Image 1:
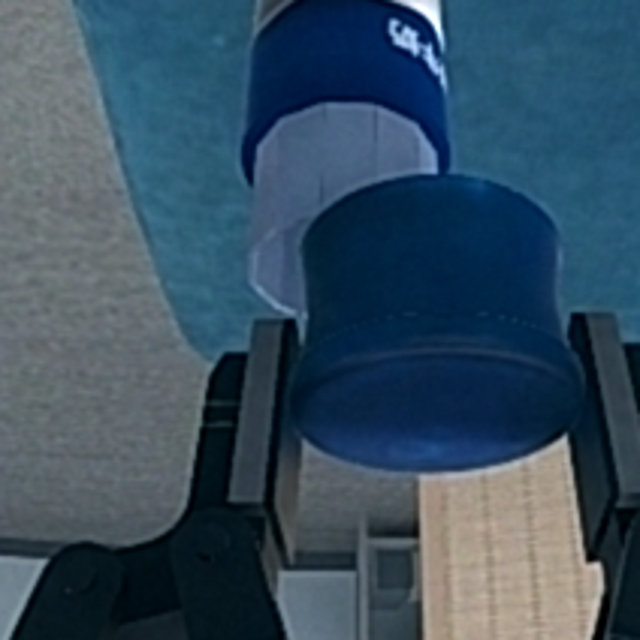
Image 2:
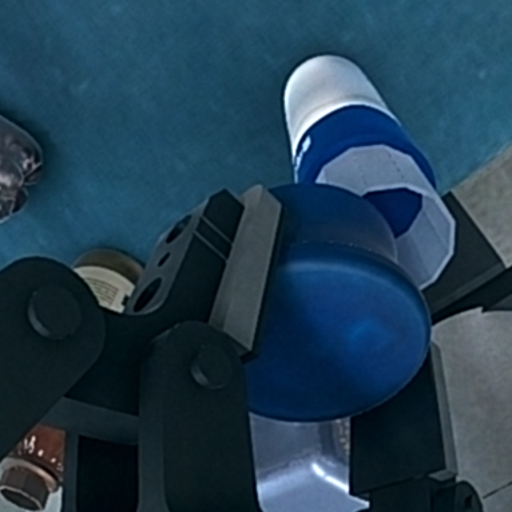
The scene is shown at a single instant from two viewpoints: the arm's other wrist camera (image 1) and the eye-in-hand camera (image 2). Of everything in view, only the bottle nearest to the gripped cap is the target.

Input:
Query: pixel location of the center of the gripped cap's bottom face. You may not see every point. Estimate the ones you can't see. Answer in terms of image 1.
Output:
(430, 258)
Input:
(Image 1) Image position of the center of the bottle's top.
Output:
(344, 272)
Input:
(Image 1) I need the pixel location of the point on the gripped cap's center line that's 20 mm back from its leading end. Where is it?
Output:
(434, 355)
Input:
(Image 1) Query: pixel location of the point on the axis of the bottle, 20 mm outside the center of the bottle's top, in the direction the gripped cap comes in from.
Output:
(344, 360)
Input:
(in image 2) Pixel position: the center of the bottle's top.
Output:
(387, 247)
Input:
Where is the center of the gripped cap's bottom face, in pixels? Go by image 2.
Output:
(304, 264)
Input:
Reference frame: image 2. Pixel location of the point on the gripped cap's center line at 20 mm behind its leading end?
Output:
(309, 317)
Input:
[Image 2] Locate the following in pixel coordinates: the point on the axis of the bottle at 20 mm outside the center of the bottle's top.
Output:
(404, 291)
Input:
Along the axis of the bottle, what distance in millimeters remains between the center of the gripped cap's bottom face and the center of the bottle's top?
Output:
8.6 mm
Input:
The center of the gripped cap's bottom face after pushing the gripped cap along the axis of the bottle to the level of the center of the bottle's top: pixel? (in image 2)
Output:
(303, 246)
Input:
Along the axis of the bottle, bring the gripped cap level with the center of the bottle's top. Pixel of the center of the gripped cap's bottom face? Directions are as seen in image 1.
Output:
(428, 220)
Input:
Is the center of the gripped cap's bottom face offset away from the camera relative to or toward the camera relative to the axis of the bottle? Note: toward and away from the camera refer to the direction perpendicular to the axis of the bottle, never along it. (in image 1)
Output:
Toward
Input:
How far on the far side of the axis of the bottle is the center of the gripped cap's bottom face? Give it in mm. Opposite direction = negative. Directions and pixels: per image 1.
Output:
-16.5
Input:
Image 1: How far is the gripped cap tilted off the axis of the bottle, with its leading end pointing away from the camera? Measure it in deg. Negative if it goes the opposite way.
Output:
1
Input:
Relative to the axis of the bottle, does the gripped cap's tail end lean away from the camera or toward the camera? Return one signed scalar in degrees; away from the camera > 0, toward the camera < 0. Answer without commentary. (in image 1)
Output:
-1
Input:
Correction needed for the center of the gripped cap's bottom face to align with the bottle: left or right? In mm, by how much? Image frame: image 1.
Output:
16.2 mm left
